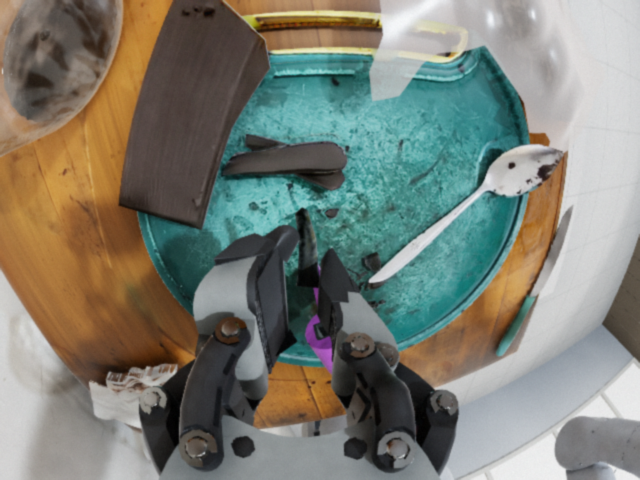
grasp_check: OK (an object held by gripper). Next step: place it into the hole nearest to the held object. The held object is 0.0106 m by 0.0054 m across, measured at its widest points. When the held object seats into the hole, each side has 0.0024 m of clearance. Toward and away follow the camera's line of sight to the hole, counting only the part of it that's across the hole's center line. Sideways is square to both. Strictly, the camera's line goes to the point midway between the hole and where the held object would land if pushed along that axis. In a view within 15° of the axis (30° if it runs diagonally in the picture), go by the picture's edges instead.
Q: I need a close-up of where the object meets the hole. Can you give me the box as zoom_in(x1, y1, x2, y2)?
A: zoom_in(230, 200, 430, 400)
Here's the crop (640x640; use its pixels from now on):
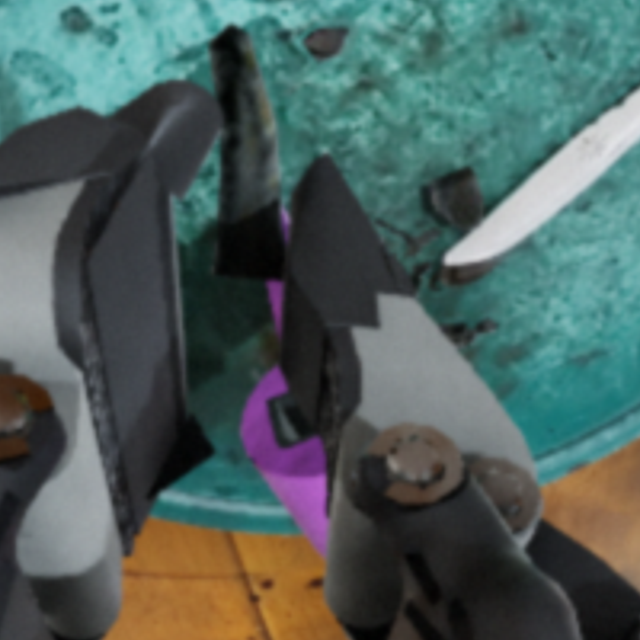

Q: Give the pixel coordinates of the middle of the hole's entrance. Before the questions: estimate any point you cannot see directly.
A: [323, 403]

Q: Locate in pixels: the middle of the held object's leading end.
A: [249, 271]

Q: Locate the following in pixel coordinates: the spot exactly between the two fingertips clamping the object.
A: [247, 202]

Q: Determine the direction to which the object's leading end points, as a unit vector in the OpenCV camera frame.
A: [0.02, 0.82, 0.57]

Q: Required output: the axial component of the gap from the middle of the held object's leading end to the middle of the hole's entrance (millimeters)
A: 30.4

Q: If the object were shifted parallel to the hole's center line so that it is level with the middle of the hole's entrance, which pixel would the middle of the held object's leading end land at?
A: [324, 401]

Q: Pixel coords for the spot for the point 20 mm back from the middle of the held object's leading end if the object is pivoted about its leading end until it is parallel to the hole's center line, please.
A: [190, 164]

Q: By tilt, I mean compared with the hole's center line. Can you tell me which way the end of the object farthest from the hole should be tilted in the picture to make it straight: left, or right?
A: Left

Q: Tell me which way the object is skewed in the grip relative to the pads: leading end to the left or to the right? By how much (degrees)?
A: 3 degrees right

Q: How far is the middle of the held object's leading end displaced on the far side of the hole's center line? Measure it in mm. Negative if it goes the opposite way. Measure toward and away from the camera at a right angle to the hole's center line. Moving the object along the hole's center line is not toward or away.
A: +0.4

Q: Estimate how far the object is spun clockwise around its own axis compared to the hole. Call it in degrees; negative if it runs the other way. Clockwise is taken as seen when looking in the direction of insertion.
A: +16

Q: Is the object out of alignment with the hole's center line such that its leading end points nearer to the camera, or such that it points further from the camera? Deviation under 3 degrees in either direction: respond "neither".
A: Further

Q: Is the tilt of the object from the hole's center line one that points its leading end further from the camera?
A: Yes

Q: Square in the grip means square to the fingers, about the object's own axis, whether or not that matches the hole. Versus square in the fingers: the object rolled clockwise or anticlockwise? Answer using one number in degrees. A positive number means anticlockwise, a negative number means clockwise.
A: -6
